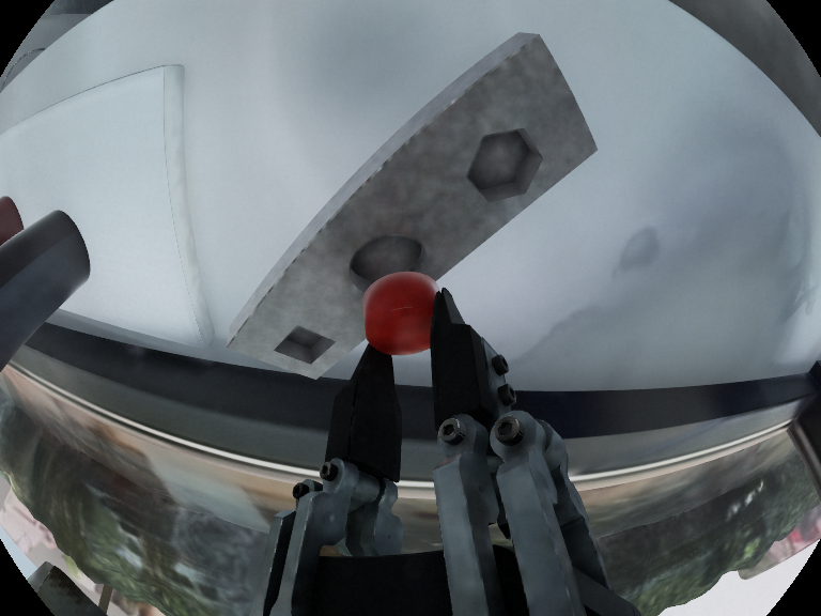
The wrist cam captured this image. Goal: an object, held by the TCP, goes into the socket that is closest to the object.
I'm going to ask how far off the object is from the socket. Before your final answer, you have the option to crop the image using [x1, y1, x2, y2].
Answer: [310, 200, 490, 380]
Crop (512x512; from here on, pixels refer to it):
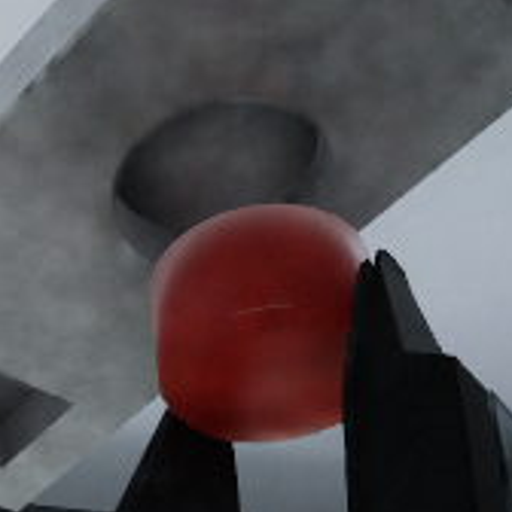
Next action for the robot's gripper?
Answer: Tilt the object's back end 5° right and 3° to the near side, pivoting on its leading end. Move the object 0.0012 m left and 0.0063 m to the near side. Then push it straight in.
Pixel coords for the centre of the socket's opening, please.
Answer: (225, 192)
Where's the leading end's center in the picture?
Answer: (261, 283)
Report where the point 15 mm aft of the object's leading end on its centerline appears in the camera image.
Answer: (278, 371)
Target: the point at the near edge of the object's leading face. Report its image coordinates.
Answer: (238, 207)
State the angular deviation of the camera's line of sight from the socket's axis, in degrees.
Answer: 41°
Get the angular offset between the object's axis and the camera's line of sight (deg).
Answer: 50°
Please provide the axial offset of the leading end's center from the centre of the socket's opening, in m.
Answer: 0.0134 m
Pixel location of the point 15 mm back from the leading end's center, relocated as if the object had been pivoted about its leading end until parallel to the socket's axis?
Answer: (286, 365)
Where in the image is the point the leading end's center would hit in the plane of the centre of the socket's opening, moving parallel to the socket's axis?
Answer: (242, 220)
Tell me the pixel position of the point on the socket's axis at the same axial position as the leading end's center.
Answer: (243, 255)
